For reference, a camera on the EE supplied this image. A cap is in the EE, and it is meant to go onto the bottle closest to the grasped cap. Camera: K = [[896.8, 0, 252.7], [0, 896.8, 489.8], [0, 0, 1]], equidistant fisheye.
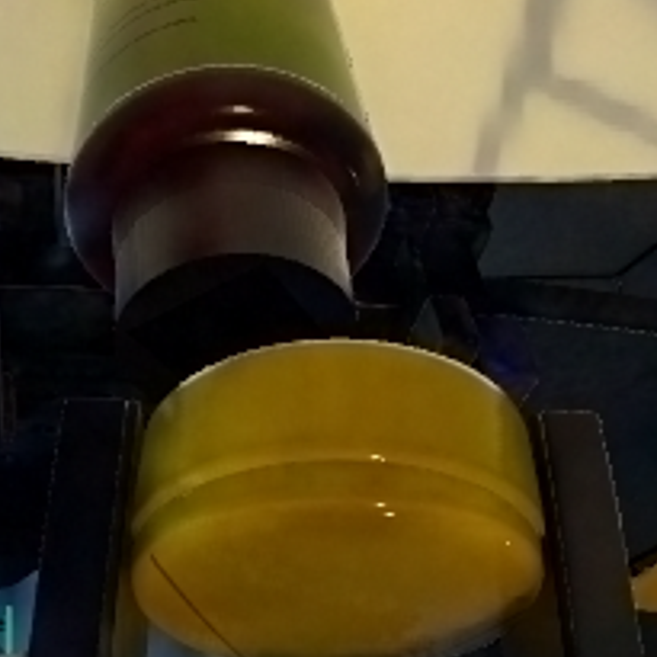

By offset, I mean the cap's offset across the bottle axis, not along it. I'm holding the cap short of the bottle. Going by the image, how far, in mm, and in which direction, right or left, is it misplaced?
9.9 mm, right

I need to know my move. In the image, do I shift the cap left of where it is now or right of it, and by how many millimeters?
Left of it, 9.9 mm

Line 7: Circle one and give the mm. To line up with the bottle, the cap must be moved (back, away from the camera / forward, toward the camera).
Back, away from the camera, 11.8 mm

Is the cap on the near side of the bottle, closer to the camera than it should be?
Yes

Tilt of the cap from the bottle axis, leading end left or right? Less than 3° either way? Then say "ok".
right

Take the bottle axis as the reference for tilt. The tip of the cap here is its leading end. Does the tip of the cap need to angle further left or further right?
Further left

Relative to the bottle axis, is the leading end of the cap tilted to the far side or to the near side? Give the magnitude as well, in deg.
near side, 1°

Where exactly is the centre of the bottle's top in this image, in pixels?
(236, 342)

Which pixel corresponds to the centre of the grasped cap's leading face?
(336, 465)

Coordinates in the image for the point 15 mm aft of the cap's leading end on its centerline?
(336, 598)

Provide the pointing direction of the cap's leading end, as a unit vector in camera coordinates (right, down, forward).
[0.04, -0.86, 0.51]

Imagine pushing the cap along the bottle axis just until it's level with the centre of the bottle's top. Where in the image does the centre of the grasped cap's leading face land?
(307, 271)
